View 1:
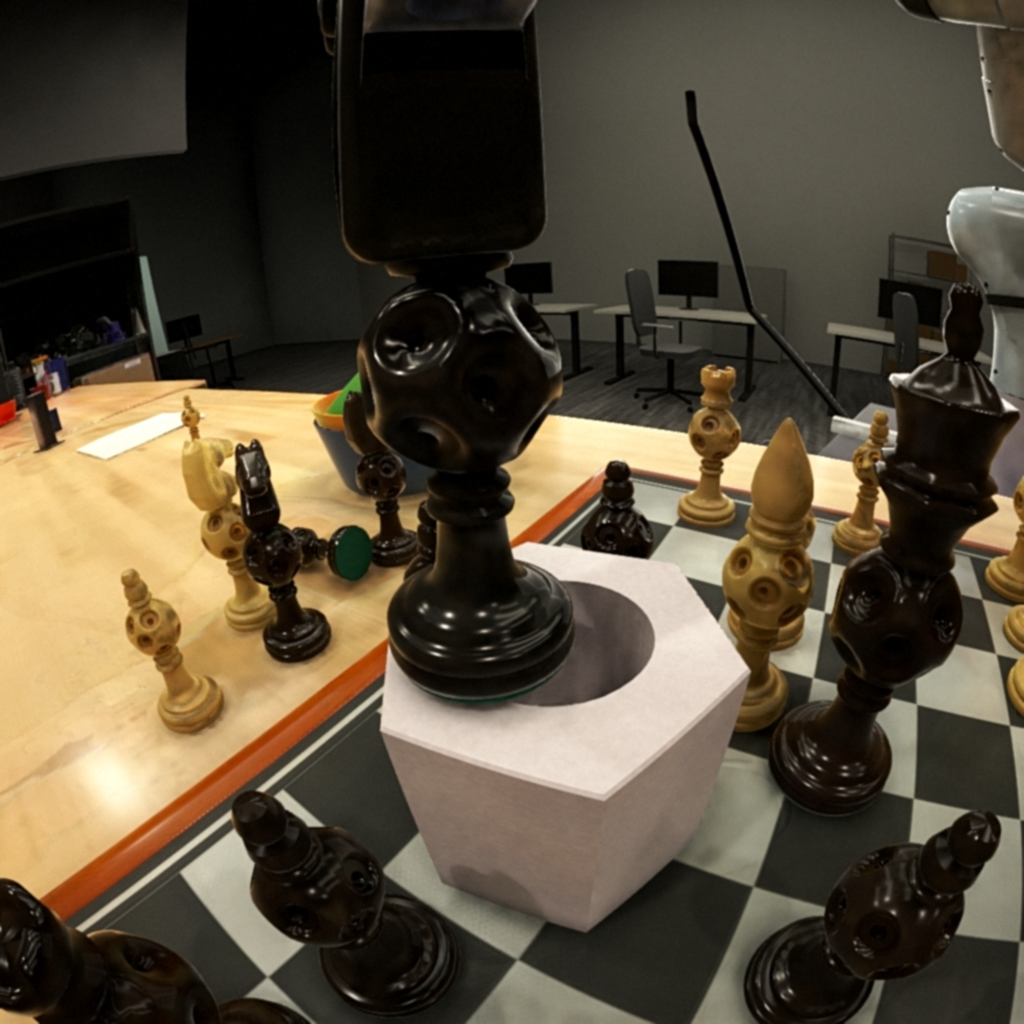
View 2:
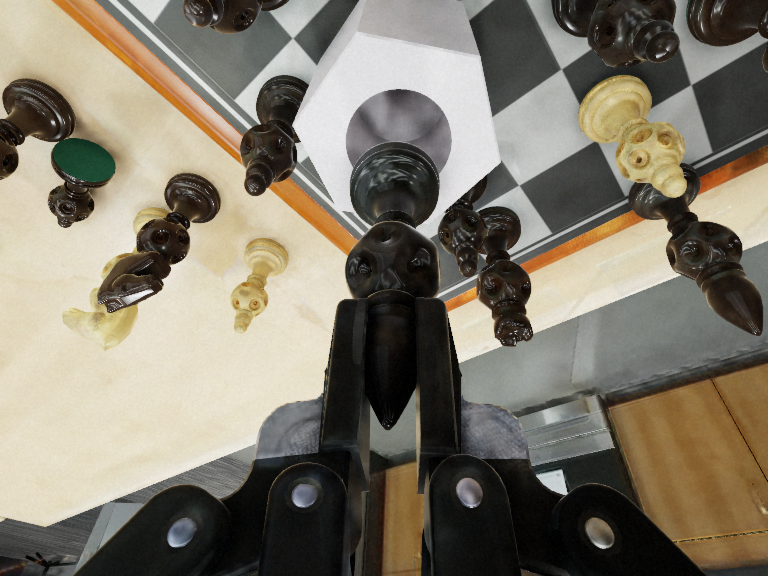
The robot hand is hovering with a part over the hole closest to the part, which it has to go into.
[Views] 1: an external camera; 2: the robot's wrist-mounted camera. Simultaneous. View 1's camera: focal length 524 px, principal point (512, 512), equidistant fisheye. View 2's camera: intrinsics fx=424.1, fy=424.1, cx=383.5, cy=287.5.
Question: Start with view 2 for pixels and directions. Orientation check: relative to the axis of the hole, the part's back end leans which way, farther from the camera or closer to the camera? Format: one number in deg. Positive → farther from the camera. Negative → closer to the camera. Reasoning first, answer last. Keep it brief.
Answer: Leading end at (395, 182)
50 mm back along its center line: (393, 283)
If it were straight, that would be at (390, 285)
The difference has a component of 2.0 px closer to the camera
At about 2.6 px/mm, that's 2.0 / 2.6 = 0.8 mm
Its back end leans asin(0.8 / 50) = 1° that way, so its leading end points farther from the camera
So: -1

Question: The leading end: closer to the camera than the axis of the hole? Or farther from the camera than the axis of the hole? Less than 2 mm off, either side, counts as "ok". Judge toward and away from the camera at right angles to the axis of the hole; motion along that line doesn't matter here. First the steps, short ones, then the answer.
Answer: View 2: leading end at (395, 182), hole at (398, 145)
View 1: leading end at (483, 638), hole at (555, 635)
Let g be the gap along the axis, d the offset away from view 2's camera, and s the offset to the right in view 2
s ≈ -0.6 mm
In view 2 it looks 12.5 mm out along the axis: 0.46 g + 0.89 d = 12.5
In view 1 it looks -0.3 mm out along the axis: 0.77 g - 0.2 d - 0.61 s = -0.3
Solving: g = 2.5 mm, d = 12.8 mm
So: farther

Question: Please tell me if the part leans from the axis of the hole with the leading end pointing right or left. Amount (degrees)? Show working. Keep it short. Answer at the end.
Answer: Leading end at (395, 182)
50 mm back along its center line: (393, 283)
If it were straight, that would be at (390, 285)
The difference has a component of 2.8 px right
At about 3.74 px/mm, that's 2.8 / 3.74 = 0.7 mm
Its back end leans asin(0.7 / 50) = 1° that way, so its leading end points left
So: 1 deg left
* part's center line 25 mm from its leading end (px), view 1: (470, 509)
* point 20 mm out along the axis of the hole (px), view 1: (552, 538)
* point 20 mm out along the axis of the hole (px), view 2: (397, 177)
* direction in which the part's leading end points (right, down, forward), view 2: [0.03, -0.71, 0.70]
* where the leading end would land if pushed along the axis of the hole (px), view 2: (395, 178)
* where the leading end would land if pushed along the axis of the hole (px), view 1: (485, 648)

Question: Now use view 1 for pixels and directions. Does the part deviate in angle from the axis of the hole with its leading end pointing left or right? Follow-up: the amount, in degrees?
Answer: 1 deg left
